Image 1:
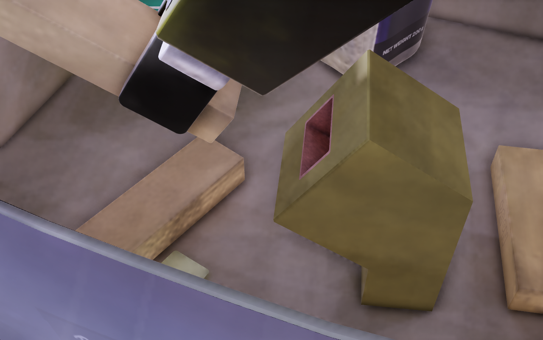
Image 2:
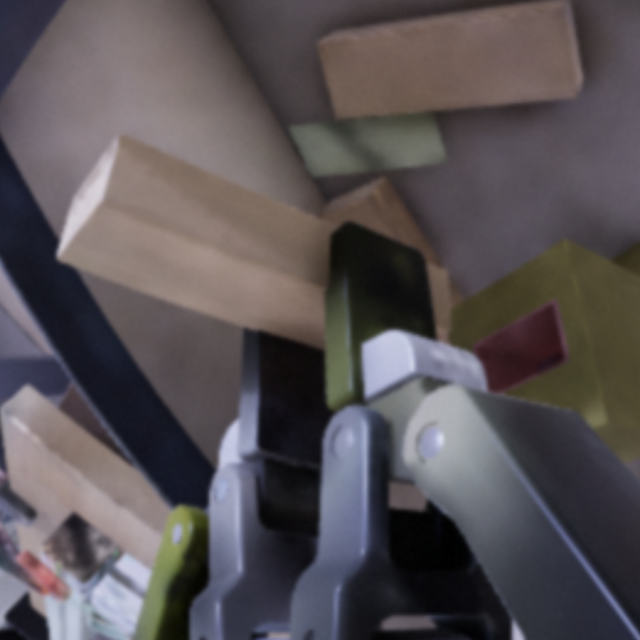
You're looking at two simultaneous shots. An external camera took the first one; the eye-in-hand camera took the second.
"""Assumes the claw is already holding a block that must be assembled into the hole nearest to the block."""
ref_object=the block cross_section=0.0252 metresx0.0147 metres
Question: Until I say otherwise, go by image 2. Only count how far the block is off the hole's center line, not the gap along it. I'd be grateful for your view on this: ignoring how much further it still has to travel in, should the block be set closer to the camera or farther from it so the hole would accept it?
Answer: closer

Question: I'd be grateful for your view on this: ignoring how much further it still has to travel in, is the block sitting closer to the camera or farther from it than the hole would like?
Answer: farther

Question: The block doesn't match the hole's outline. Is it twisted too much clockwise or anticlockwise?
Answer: clockwise

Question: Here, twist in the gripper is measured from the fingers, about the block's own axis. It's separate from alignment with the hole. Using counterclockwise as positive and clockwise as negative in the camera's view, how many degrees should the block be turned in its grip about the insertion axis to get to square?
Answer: +6°

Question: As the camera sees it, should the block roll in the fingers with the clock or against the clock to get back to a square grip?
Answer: against the clock

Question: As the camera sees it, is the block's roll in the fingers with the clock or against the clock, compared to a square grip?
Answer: with the clock
